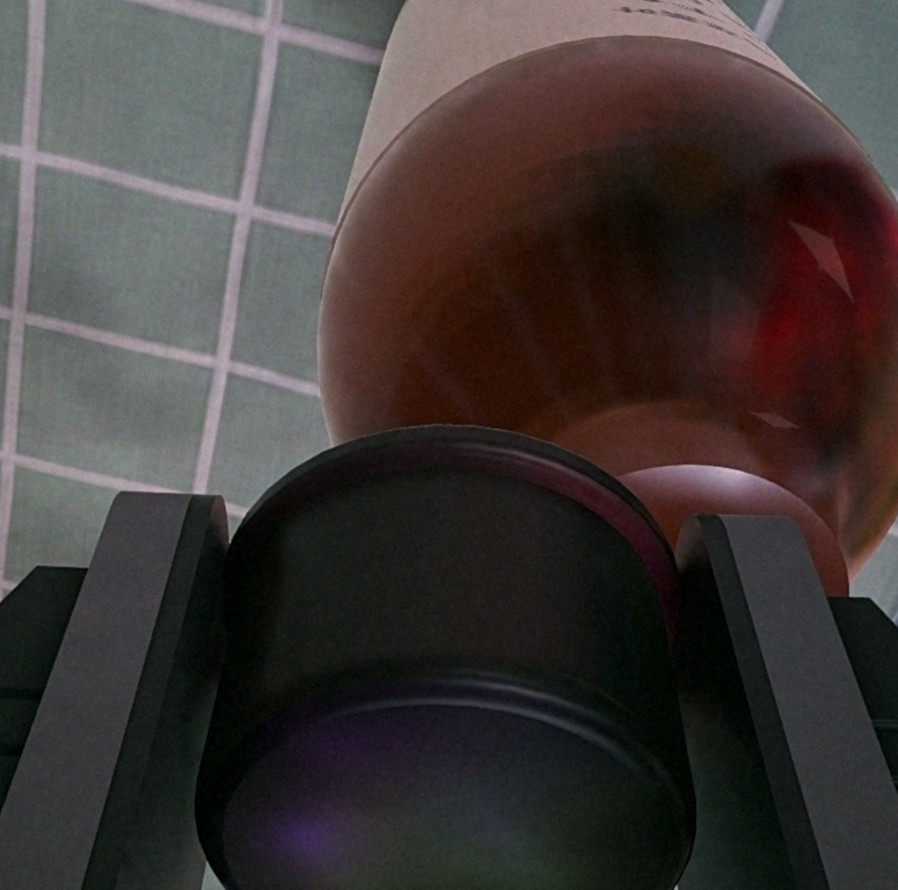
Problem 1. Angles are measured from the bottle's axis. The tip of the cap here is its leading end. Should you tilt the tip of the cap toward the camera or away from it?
away
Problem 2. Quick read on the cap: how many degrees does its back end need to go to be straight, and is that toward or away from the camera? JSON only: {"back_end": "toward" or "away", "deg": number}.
{"back_end": "toward", "deg": 6}
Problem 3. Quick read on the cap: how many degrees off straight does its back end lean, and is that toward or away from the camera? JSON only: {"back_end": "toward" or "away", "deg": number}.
{"back_end": "away", "deg": 6}
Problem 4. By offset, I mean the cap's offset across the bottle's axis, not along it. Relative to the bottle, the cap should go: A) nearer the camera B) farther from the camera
B
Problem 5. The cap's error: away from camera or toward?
Toward the camera.
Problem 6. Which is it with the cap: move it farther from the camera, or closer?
Move it farther from the camera, 4.9 mm.
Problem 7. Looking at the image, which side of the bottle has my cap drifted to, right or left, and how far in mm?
Left, 16.6 mm
